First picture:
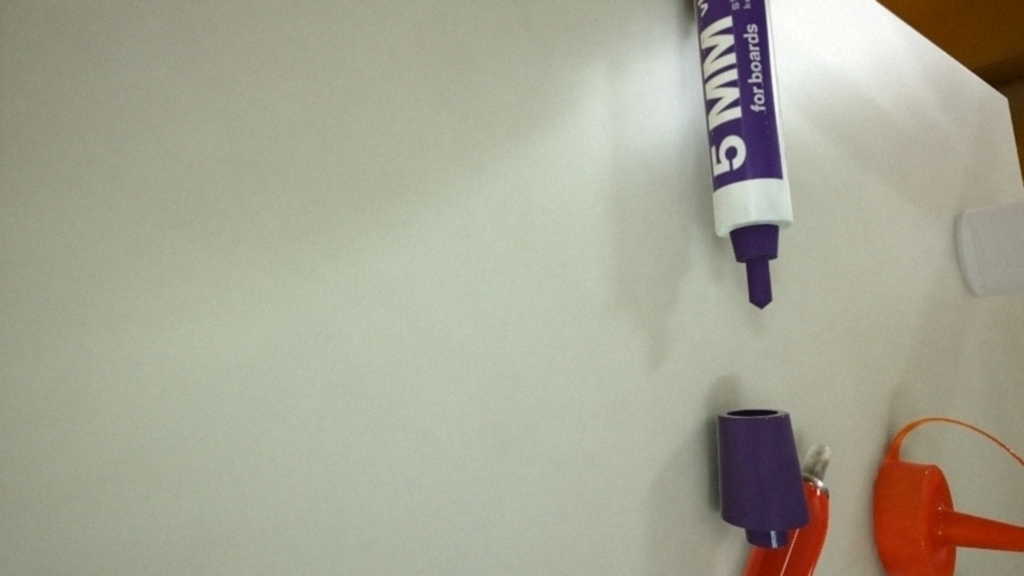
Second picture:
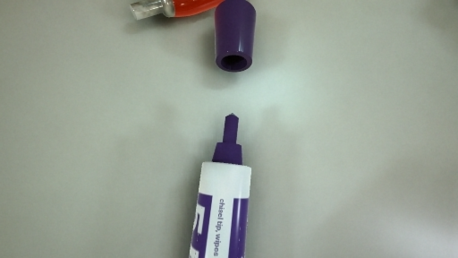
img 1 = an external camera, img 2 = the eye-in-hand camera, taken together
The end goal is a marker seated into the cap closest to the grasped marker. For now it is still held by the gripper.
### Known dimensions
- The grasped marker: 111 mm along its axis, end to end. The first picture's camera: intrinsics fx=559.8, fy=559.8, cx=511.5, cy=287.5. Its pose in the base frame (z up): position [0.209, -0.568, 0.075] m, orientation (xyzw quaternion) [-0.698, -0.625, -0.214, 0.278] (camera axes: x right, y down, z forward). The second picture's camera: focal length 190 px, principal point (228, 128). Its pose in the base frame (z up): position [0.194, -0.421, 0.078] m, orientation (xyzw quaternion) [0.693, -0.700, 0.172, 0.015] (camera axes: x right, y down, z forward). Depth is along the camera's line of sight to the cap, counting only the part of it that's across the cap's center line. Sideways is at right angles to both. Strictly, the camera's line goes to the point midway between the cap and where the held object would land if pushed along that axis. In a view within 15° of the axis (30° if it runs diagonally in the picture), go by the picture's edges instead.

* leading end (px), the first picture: (761, 309)
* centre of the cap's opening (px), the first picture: (752, 413)
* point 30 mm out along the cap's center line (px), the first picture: (736, 285)
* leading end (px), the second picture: (232, 112)
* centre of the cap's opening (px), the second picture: (233, 63)
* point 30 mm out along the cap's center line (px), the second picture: (231, 132)
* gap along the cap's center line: 24 mm
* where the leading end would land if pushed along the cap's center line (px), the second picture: (234, 56)
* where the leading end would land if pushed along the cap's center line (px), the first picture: (774, 413)
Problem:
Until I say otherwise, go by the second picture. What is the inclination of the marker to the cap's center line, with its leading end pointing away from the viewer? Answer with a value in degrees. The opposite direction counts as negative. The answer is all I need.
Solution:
1
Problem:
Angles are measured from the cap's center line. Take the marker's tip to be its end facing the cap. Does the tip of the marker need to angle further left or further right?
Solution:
Further left
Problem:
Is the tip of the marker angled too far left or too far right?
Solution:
Too far right
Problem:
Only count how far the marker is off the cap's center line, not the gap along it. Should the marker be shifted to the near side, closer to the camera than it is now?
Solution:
No
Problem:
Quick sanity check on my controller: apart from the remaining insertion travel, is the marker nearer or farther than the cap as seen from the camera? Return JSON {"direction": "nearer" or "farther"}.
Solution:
{"direction": "nearer"}
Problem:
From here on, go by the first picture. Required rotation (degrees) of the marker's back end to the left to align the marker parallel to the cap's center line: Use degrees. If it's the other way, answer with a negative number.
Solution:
1
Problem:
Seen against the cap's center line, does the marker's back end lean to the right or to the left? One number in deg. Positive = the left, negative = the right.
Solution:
-1
